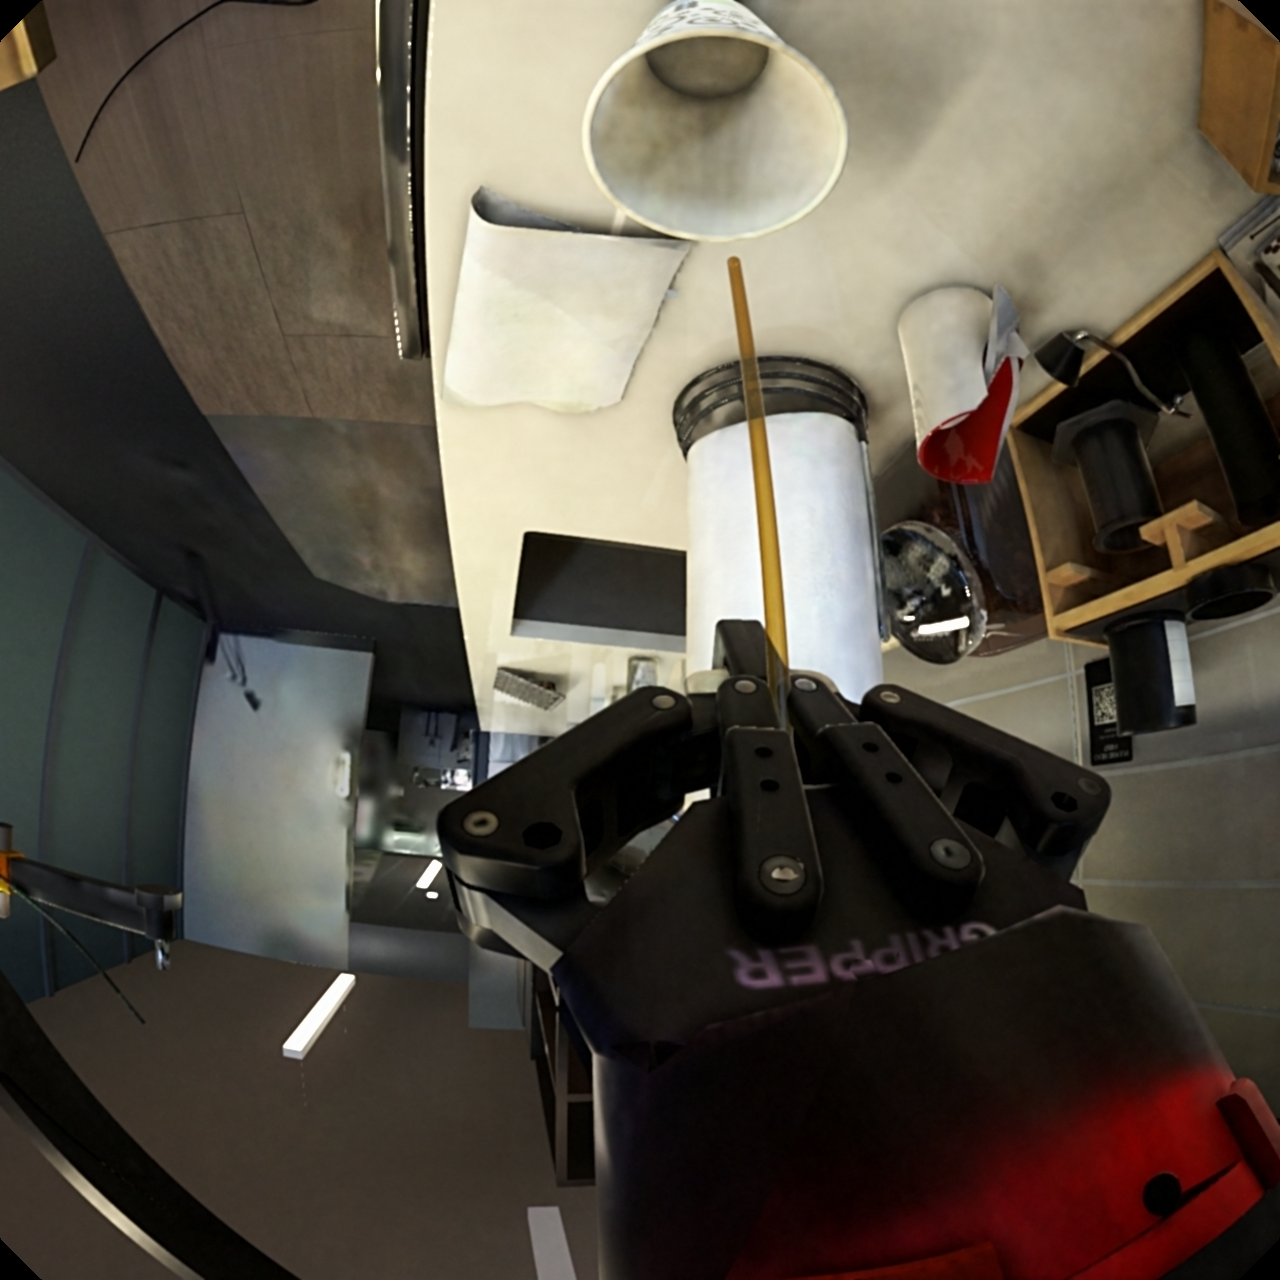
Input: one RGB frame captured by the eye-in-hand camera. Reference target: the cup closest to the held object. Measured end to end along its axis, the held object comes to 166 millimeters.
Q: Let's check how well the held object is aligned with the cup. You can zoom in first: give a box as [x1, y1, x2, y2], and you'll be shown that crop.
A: [460, 0, 930, 470]
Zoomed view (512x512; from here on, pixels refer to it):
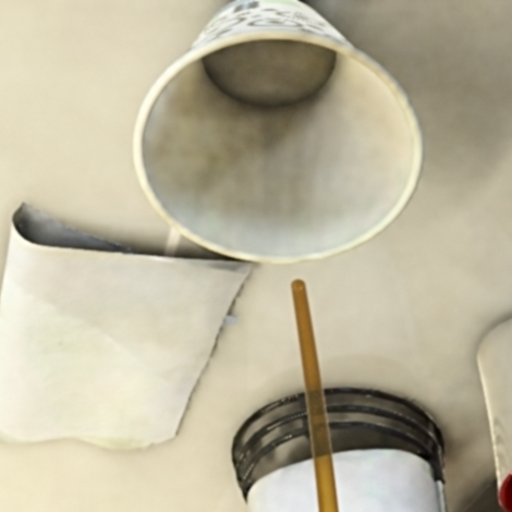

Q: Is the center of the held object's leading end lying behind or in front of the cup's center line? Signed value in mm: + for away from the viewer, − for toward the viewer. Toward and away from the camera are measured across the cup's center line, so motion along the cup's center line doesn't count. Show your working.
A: Leading end at (298, 283), cup at (280, 158)
Gap along the axis ≈ 24.3 mm
Pushed straight in, it lands at (293, 241)
Its miss has a component of 84.2 px away from the viewer
Scale that way ≈ 2.44 px/mm
Offset = 84.2 / 2.44 = 34.5 mm
Answer: 34.5

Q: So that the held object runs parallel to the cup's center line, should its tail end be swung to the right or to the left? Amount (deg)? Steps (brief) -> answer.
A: Leading end at (298, 283)
50 mm back along its center line: (313, 387)
If it were straight, that would be at (307, 397)
The difference has a component of 7.1 px to the right
At about 3.72 px/mm, that's 7.1 / 3.72 = 1.9 mm
Its tail end leans asin(1.9 / 50) = 2° that way, so its leading end points to the left
Answer: 2 degrees left

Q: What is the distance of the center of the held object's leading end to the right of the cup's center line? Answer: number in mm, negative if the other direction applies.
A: 1.4

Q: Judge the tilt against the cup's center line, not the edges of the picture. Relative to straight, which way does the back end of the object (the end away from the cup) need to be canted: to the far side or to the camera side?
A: Far side

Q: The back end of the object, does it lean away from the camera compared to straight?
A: No

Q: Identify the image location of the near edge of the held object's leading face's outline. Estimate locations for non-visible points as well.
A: (297, 277)

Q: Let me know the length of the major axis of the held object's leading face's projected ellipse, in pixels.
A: 15

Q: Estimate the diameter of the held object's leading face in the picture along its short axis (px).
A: 12

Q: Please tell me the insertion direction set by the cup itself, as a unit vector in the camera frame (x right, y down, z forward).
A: [0.04, -0.97, 0.26]

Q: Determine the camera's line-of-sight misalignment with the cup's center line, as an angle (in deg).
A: 28

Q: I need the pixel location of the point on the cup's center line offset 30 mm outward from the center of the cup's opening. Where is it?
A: (285, 205)

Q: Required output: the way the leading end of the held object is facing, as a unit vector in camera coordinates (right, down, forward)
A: [0.01, -0.94, 0.34]
